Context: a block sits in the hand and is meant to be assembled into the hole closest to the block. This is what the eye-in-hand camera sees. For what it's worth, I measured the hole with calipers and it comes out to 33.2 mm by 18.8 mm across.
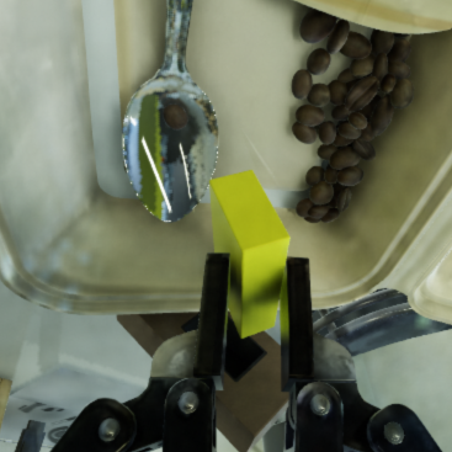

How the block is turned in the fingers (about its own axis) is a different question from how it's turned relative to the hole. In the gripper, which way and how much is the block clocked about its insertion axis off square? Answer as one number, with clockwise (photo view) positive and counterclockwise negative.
-23°
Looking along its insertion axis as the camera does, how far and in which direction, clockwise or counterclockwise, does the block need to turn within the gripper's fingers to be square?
It needs to turn 23° clockwise in the fingers.
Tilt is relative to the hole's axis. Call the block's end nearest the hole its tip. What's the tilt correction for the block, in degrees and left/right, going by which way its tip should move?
6° left
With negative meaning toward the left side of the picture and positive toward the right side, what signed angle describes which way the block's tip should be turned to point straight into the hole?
-6°
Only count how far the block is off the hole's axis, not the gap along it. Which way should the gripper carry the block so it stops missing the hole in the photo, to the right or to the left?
It should carry it to the left.
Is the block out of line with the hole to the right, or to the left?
right
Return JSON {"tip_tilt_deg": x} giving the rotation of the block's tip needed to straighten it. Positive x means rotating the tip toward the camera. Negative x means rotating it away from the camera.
{"tip_tilt_deg": 7}
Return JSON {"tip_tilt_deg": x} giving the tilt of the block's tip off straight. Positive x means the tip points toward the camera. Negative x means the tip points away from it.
{"tip_tilt_deg": -7}
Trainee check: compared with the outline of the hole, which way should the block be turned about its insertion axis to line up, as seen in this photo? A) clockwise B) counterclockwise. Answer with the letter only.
B
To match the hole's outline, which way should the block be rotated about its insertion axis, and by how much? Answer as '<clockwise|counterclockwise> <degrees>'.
counterclockwise 24
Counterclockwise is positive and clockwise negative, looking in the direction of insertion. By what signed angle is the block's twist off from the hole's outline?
-24°
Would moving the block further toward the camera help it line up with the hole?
Yes
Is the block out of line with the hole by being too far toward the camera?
No
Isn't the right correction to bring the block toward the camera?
Yes
